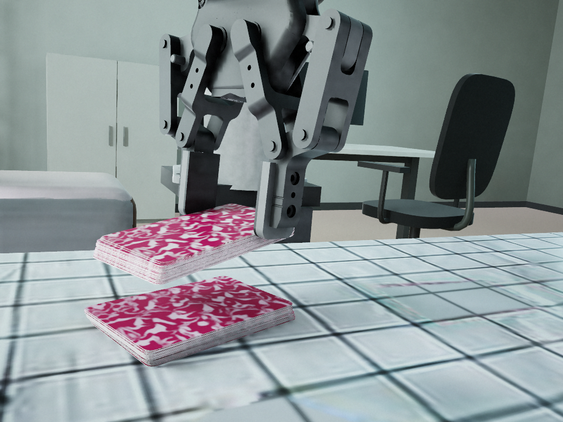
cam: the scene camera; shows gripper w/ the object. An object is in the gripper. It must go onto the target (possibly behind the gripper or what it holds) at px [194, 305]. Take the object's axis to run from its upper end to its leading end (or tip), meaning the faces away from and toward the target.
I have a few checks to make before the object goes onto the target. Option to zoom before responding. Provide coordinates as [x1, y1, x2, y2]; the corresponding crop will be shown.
[20, 82, 360, 422]
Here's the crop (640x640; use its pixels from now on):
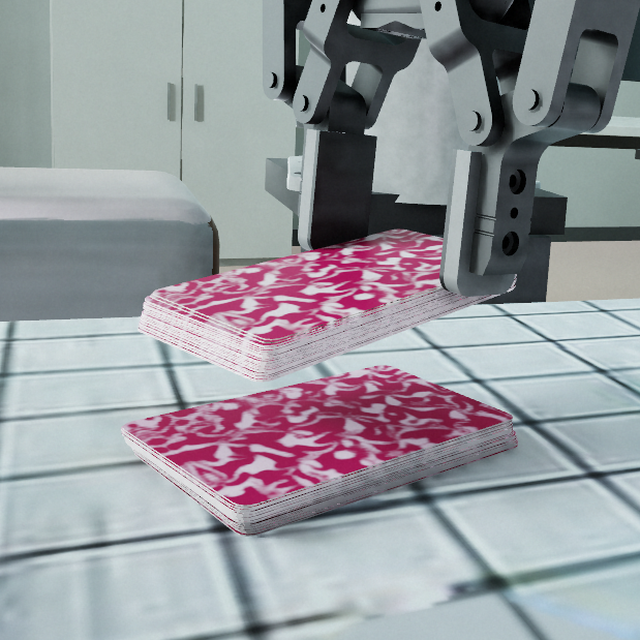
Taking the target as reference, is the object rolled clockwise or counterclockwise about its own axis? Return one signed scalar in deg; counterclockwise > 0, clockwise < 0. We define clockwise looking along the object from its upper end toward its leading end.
+1
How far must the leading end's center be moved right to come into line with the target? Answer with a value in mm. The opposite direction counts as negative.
-0.8
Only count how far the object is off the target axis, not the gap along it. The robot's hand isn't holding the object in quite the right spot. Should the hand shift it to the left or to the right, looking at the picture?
It should shift it to the left.
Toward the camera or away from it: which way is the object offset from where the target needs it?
Away
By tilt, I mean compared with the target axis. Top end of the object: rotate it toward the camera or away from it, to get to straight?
Away
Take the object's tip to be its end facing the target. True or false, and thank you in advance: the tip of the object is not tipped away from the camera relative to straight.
False
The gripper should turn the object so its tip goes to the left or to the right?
So the tip goes to the left.
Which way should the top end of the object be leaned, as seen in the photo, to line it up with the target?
Right
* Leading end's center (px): (336, 306)
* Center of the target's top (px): (328, 420)
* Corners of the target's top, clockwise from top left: (114, 424), (384, 362), (520, 416), (242, 509)
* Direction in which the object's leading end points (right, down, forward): [0.03, 0.97, 0.26]
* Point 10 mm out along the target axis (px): (329, 384)
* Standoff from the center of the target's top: 27.9 mm
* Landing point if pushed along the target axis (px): (332, 403)
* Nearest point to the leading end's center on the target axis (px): (332, 318)
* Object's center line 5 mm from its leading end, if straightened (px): (337, 288)
